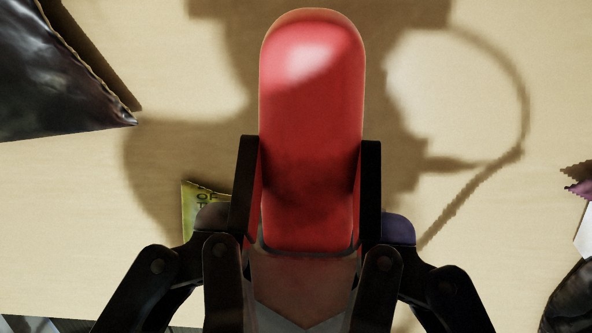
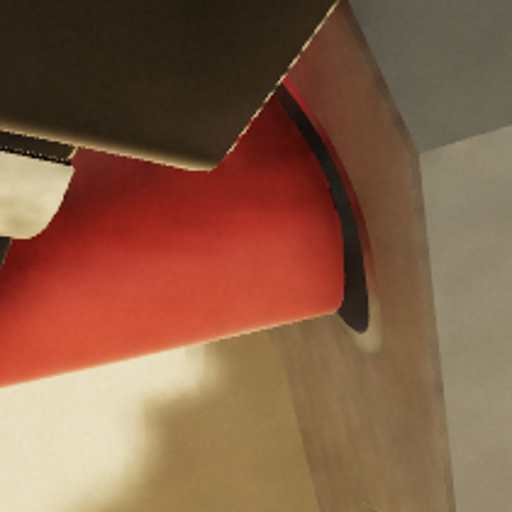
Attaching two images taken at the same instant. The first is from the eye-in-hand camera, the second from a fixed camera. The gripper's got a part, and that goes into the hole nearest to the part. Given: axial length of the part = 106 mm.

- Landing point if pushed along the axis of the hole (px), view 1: (306, 237)
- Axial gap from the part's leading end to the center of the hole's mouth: 1.1 mm
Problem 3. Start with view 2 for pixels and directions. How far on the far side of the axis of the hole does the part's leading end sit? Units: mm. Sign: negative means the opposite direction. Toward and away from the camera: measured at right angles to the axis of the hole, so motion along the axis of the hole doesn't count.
-0.6
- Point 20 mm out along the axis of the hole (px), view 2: (110, 218)
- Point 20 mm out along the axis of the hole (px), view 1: (309, 206)
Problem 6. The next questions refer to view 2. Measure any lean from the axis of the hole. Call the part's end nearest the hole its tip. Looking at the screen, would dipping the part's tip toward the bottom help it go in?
No
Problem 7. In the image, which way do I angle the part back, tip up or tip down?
Tip up
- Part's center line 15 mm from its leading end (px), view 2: (143, 197)
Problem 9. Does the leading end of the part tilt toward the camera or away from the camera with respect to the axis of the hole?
Away
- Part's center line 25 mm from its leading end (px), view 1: (307, 200)
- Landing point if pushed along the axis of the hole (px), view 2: (285, 165)
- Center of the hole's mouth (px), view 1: (307, 237)
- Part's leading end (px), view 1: (307, 236)
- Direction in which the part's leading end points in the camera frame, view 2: [0.90, -0.27, 0.33]
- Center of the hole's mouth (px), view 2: (283, 166)
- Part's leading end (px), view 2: (275, 168)
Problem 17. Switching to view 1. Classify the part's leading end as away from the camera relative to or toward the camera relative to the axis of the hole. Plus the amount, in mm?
Toward, 0.3 mm
